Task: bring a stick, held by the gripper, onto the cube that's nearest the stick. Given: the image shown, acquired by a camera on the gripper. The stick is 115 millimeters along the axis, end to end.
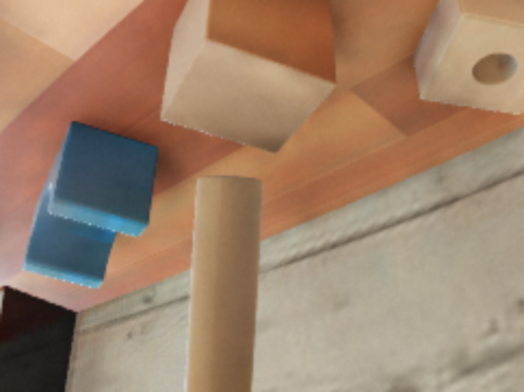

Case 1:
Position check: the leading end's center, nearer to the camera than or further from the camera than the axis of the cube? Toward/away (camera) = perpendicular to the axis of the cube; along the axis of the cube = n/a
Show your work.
Leading end at (230, 180), cube at (244, 103)
Gap along the axis ≈ 6.7 mm
Pushed straight on, it lands at (231, 156)
Its miss has a component of 53.6 px further from the camera
Scale that way ≈ 2.67 px/mm
Offset = 53.6 / 2.67 = 20.1 mm
So: further

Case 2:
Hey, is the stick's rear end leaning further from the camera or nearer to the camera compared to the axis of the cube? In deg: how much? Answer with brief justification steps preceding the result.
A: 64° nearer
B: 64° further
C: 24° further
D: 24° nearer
If it were straight, the stick would be seen about 58° from end-on
It's seen about 82° from end-on
Its rear end leans 82 - 58 = 24° further from the camera, so its leading end points nearer to the camera
So: C

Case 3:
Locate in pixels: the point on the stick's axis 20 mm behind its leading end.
(226, 266)

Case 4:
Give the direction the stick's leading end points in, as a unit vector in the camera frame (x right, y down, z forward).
[0.05, -0.99, 0.13]
